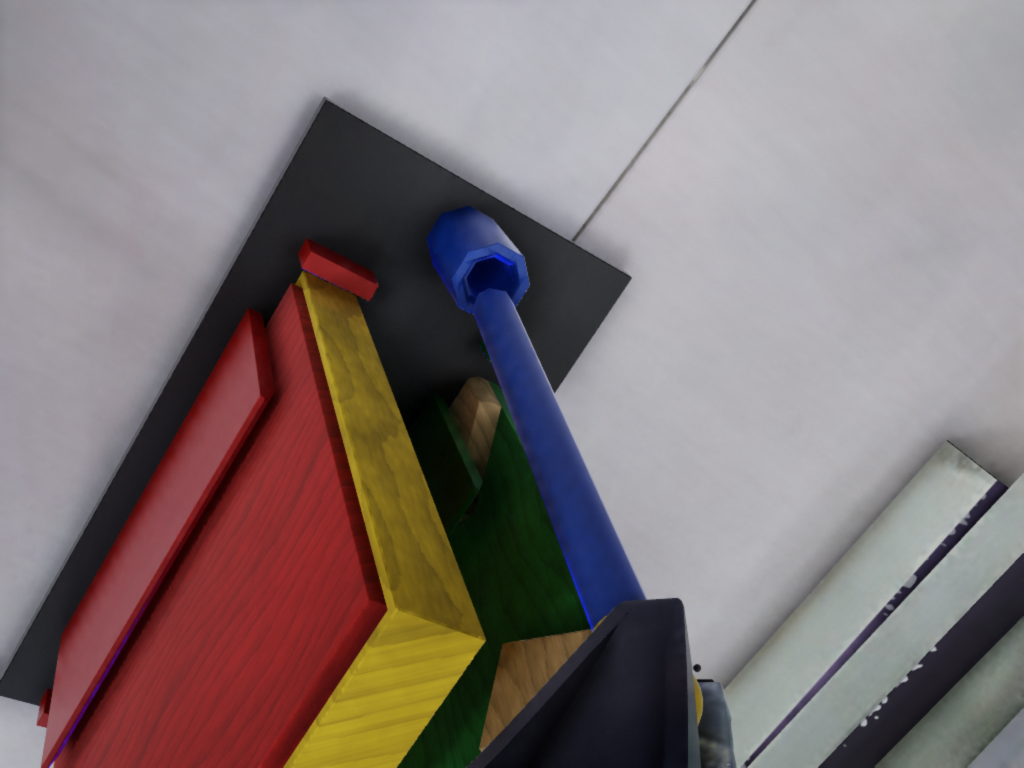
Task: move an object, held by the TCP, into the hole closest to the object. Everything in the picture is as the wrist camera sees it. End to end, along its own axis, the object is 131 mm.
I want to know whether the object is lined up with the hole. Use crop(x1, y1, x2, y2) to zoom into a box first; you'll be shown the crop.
crop(410, 210, 560, 360)
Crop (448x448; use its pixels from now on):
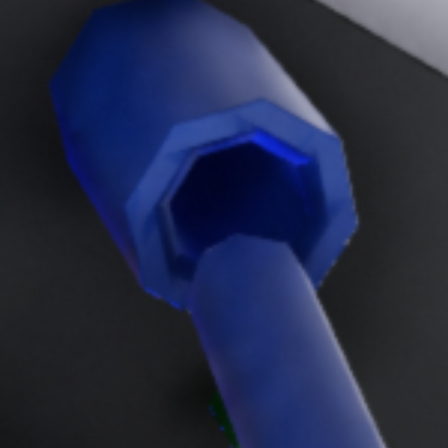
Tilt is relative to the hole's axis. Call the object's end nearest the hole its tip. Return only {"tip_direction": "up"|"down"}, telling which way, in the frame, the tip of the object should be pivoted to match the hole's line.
{"tip_direction": "down"}
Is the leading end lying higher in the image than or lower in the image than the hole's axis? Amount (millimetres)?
3.2 mm lower
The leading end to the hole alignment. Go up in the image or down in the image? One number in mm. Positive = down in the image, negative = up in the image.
-3.2
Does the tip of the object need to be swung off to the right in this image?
No.
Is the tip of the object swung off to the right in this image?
Yes.
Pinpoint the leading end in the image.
(240, 274)
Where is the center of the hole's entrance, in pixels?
(242, 216)
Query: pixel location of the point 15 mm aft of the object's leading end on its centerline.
(277, 361)
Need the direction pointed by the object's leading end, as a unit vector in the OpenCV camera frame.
[-0.19, -0.49, 0.85]
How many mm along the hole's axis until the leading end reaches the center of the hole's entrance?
3.9 mm
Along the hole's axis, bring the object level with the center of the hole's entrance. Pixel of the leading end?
(228, 255)
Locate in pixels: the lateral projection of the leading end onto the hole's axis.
(255, 233)
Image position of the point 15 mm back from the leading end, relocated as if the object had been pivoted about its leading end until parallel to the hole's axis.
(290, 348)
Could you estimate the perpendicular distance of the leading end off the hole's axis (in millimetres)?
3.4
